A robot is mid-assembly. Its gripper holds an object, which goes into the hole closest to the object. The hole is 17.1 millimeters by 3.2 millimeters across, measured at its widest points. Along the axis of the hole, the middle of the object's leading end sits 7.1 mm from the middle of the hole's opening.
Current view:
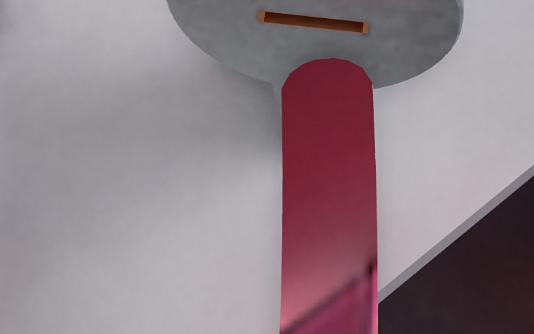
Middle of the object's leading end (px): [329, 60]
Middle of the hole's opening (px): [313, 22]
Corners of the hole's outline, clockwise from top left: [263, 11], [364, 22], [362, 32], [263, 22]
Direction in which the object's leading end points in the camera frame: [0.03, -0.98, 0.21]
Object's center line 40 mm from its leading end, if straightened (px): [304, 294]
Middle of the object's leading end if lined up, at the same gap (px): [309, 58]
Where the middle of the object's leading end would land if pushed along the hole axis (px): [333, 23]

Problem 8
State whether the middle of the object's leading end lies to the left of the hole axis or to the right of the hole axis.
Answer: Right

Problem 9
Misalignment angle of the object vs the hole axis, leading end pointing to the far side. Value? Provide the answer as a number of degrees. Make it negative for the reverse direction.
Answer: -6

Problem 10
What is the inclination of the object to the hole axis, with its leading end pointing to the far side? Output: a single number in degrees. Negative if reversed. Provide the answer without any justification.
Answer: -6

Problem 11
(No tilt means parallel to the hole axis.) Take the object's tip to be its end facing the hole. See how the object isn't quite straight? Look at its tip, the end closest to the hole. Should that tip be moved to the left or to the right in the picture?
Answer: Right

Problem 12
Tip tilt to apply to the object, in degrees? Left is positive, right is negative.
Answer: -4°

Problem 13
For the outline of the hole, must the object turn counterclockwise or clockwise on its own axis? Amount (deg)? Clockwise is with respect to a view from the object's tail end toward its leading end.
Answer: Clockwise, 7 degrees
